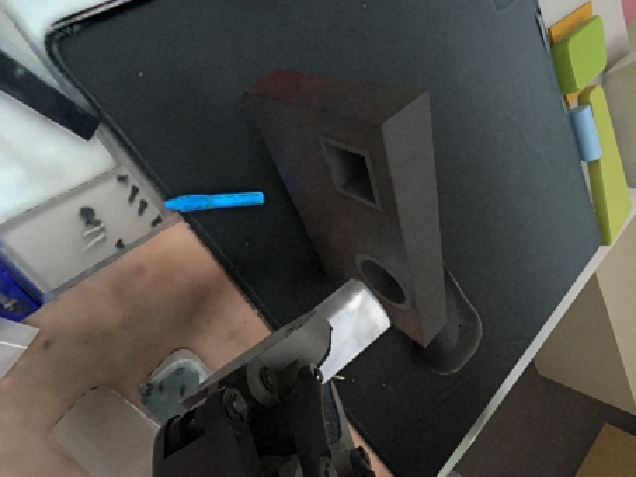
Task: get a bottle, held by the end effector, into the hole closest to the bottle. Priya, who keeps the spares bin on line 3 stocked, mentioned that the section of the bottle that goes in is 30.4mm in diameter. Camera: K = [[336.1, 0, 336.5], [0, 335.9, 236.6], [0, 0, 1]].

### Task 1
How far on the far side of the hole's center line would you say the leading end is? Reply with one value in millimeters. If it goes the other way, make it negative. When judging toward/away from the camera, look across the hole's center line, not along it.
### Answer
-4
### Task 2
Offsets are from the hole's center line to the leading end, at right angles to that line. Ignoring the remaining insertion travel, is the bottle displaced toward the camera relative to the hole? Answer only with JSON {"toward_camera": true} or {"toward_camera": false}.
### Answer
{"toward_camera": true}
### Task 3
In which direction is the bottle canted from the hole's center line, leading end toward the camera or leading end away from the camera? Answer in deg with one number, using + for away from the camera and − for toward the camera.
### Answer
-8
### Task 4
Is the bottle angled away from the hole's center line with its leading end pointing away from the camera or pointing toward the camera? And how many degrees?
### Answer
Toward, 8°
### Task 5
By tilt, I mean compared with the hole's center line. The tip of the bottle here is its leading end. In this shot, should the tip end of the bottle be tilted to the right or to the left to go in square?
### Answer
It should be tilted to the left.
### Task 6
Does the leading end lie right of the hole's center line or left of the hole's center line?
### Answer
Right
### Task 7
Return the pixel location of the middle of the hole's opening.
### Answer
(382,282)
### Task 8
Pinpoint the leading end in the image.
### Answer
(373,298)
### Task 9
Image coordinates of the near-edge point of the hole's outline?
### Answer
(389,273)
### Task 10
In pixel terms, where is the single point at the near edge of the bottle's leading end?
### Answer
(376,295)
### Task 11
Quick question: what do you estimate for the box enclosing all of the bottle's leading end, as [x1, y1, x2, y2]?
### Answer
[355, 277, 391, 321]
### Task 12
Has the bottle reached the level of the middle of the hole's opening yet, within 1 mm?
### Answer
No
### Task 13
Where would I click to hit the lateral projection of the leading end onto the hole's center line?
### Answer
(367,296)
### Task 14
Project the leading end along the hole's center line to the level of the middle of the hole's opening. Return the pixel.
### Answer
(388,284)
